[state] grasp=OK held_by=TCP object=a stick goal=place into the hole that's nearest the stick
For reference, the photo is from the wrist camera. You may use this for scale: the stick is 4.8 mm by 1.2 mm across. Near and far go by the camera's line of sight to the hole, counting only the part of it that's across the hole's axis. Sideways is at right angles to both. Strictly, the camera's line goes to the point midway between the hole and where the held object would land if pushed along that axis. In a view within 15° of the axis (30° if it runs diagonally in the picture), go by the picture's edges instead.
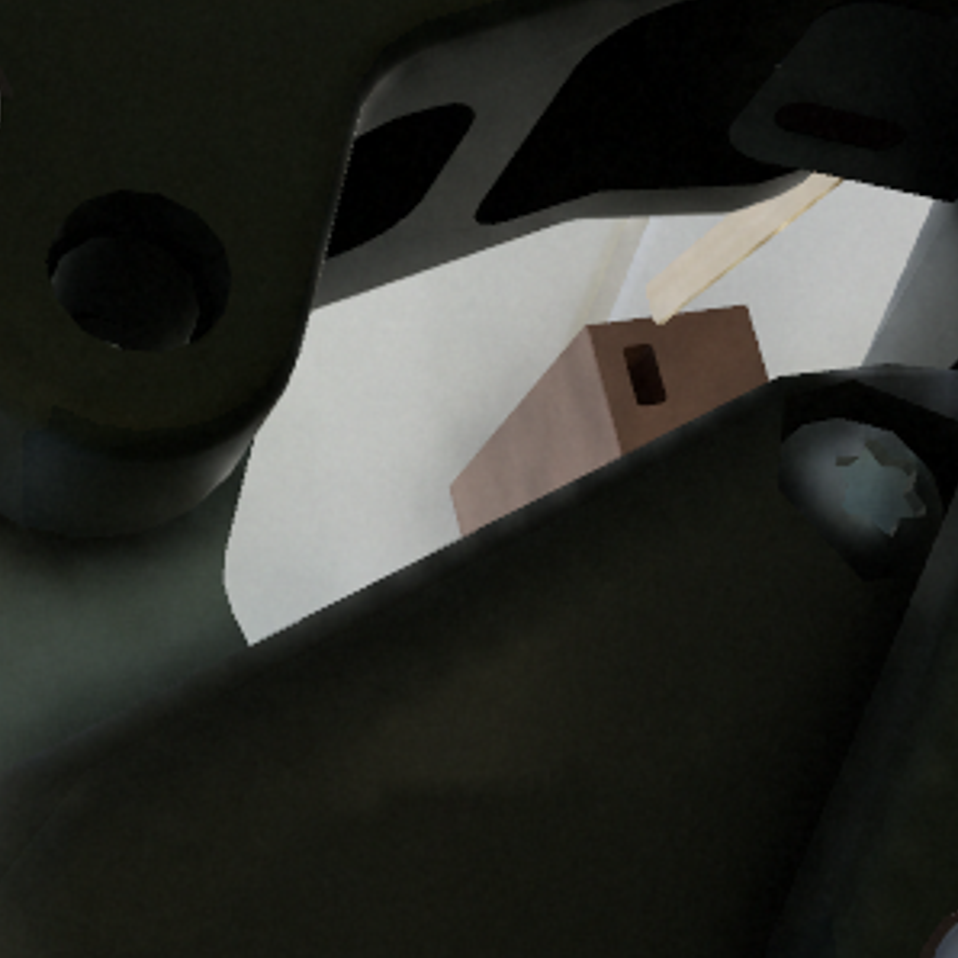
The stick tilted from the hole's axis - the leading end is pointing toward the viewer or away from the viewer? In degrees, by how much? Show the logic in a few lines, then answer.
If it were straight, the stick would be seen about 32° from end-on
It's seen about 22° from end-on
Its back end leans 32 - 22 = 10° toward the viewer, so its leading end points away from the viewer
=> away, 10 deg
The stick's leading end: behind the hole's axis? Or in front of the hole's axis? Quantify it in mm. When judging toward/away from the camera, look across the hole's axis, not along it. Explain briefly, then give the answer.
Leading end at [654, 303], hole at [644, 374]
Gap along the axis ≈ 12.2 mm
Pushed straight in, it lands at [617, 346]
Its miss has a component of 2.6 px away from the viewer
Scale that way ≈ 7.67 px/mm
Offset = 2.6 / 7.67 = 0.3 mm
=> behind, 0.3 mm
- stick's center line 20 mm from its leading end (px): [710, 258]
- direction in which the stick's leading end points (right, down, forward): [-0.37, 0.31, 0.88]
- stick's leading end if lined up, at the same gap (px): [683, 333]
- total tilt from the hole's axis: 11 deg
